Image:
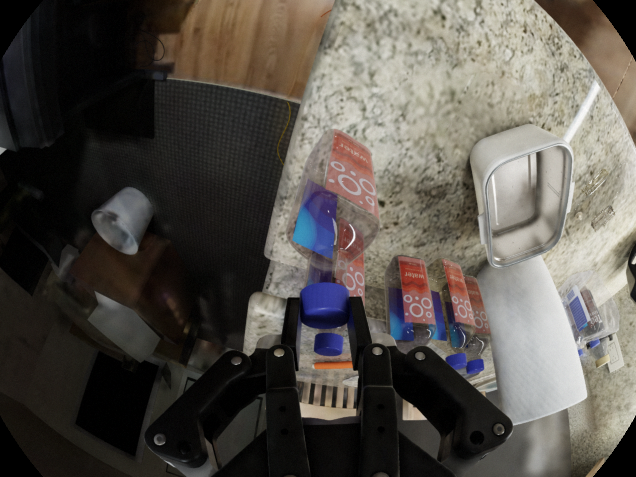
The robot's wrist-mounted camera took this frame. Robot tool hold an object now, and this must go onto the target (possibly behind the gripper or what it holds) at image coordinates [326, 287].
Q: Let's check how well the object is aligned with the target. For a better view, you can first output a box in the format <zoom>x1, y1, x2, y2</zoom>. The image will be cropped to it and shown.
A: <zoom>270, 250, 370, 350</zoom>
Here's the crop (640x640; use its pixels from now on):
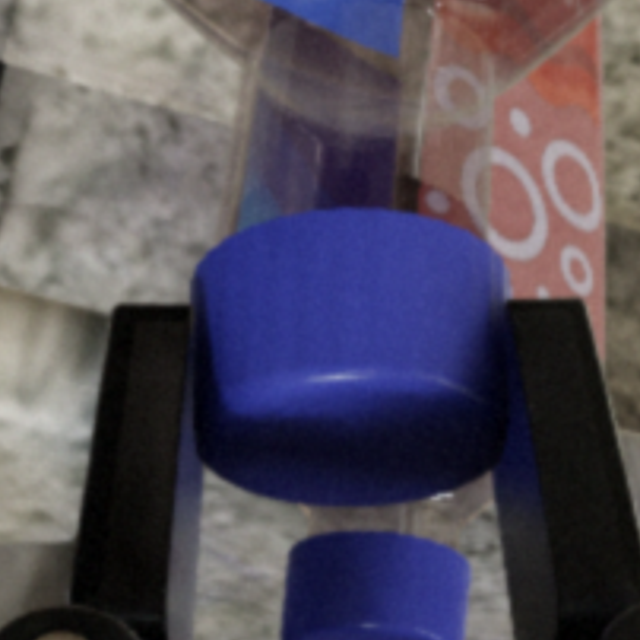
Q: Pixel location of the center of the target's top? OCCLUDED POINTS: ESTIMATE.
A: (358, 243)
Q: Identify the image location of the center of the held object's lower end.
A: (350, 293)
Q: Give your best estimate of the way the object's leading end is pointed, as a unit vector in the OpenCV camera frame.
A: [0.00, -0.74, 0.67]
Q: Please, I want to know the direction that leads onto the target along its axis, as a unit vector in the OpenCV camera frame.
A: [0.11, -0.72, 0.68]
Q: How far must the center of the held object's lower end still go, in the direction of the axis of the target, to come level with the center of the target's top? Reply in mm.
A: 5.7 mm
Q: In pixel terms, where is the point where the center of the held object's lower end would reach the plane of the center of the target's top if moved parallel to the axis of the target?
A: (356, 243)
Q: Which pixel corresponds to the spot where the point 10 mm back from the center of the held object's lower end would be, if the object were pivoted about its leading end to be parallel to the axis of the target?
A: (340, 385)
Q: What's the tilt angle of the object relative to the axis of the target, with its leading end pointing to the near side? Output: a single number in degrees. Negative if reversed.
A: +1
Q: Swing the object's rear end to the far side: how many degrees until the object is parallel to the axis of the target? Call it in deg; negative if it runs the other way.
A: -1
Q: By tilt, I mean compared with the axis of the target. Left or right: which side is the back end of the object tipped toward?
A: Right
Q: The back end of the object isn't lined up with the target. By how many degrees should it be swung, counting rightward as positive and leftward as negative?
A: -6°
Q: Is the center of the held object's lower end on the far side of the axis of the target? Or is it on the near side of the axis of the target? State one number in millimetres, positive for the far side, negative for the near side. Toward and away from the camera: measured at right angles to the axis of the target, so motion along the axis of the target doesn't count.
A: +0.1
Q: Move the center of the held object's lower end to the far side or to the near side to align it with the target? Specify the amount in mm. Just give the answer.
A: 0.1 mm to the near side
